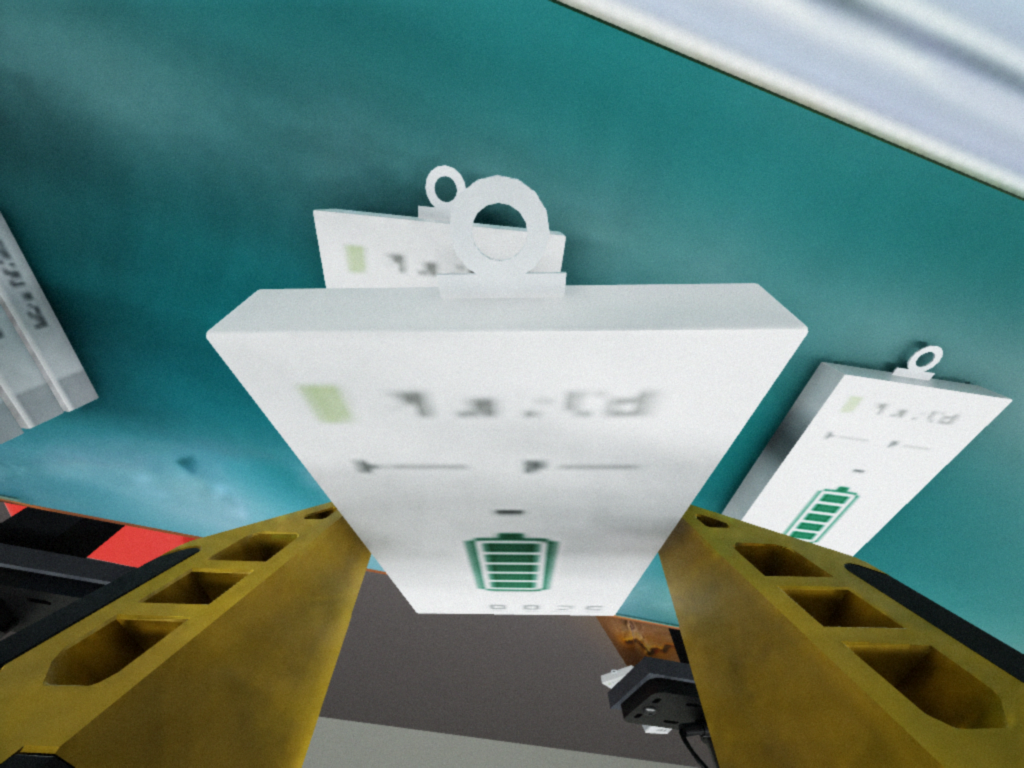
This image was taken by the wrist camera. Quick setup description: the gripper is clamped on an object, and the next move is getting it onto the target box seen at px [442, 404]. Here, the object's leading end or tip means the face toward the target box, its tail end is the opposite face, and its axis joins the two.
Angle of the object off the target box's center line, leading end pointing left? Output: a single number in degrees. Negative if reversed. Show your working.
Leading end at x=512, y=499
10 mm back along its center line: x=511, y=533
If it were straight, that would be at x=511, y=528
The difference has a component of 1.9 px right
At about 3.75 px/mm, that's 1.9 / 3.75 = 0.5 mm
Its tail end leans asin(0.5 / 10) = 3° that way, so its leading end points left
=> 3
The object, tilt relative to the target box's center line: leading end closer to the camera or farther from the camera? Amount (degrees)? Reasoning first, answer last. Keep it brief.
Leading end at x=512, y=499
10 mm back along its center line: x=511, y=533
If it were straight, that would be at x=511, y=528
The difference has a component of 5.9 px farther from the camera
At about 2.57 px/mm, that's 5.9 / 2.57 = 2.3 mm
Its tail end leans asin(2.3 / 10) = 13° that way, so its leading end points closer to the camera
=> closer, 13°
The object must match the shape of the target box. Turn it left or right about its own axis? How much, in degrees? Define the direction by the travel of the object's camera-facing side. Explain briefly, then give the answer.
Across its leading end, its midline runs from x=378, y=498 to x=648, y=499
Matched to the target box, that would run from x=374, y=490 to x=644, y=506
So it's rolled about 6° left
=> right, 6°
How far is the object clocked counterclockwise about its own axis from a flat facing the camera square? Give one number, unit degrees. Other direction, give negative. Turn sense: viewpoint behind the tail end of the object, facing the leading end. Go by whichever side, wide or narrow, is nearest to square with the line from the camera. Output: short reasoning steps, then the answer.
Across its leading end, its midline runs from x=378, y=498 to x=648, y=499
Square to the camera, that would run from x=377, y=496 to x=647, y=501
So it's rolled about 2° counterclockwise
=> 2
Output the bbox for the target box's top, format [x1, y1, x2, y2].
[310, 207, 568, 523]
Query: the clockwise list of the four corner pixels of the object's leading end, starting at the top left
x=257, y=287, x=759, y=281, x=608, y=579, x=423, y=577
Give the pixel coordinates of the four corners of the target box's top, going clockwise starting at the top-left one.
x=310, y=207, x=568, y=234, x=522, y=523, x=363, y=510
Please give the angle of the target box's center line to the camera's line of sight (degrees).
35°
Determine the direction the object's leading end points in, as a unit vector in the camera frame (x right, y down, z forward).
[0.02, -0.68, 0.74]
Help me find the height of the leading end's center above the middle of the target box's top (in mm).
44.7 mm
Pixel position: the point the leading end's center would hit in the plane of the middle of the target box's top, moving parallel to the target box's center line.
x=514, y=412
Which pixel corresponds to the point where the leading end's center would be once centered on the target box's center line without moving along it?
x=410, y=488
